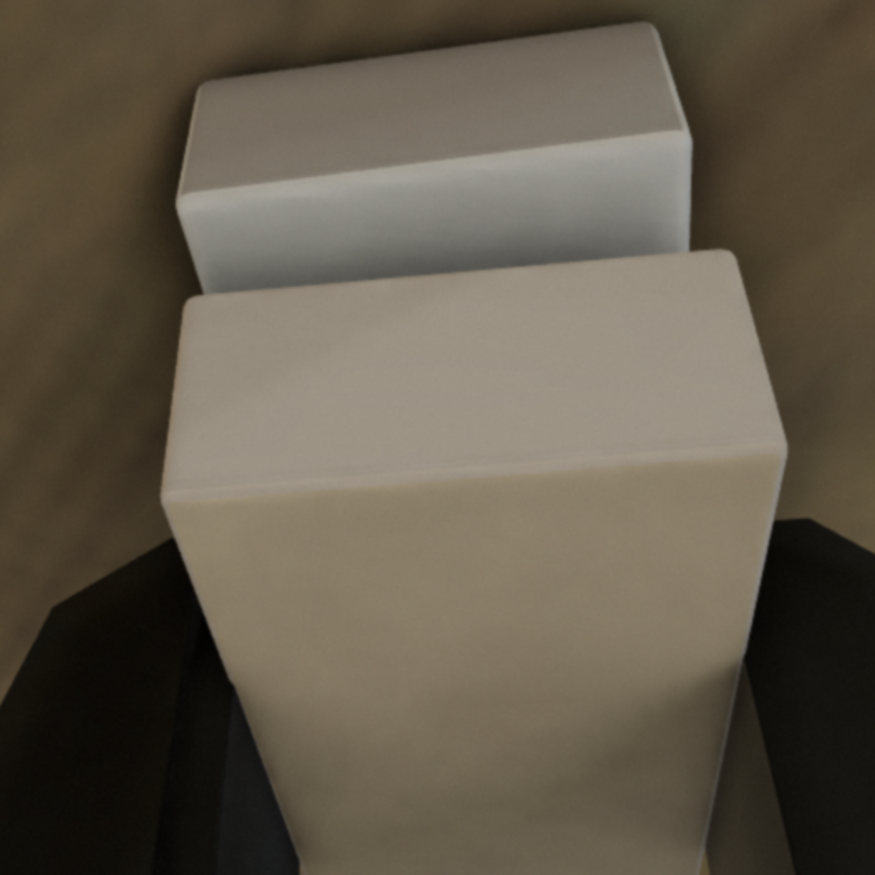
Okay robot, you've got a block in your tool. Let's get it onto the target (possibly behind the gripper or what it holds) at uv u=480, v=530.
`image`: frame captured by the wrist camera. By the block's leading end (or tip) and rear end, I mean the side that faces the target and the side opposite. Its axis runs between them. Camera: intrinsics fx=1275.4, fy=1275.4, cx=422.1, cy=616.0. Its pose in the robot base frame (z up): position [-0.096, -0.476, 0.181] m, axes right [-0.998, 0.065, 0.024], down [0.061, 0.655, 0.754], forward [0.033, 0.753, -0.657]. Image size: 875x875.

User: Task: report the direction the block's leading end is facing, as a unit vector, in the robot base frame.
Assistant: [0.00, -0.08, -1.00]

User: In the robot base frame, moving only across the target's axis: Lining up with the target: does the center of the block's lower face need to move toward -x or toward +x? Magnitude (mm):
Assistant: -x, 0.2 mm

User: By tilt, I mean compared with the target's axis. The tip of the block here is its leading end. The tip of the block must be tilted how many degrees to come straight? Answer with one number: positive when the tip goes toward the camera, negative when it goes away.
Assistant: -5°

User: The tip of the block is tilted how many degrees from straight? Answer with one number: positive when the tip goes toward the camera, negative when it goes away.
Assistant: +5°

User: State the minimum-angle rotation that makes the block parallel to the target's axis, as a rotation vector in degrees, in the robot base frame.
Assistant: [5, 0, 0]

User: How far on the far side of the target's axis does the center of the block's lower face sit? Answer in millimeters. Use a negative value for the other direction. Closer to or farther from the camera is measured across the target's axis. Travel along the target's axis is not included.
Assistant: 0.5

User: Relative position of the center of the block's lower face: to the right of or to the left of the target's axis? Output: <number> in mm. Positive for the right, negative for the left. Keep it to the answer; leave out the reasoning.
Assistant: -0.3

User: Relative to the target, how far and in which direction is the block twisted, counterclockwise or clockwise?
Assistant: It's twisted 3° clockwise.
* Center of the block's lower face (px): [482, 604]
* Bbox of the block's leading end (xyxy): [181, 241, 736, 812]
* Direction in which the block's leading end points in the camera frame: [-0.03, -0.80, 0.59]
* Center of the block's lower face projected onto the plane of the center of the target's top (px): [477, 534]
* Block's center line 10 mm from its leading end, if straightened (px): [490, 716]
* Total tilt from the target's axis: 5 degrees
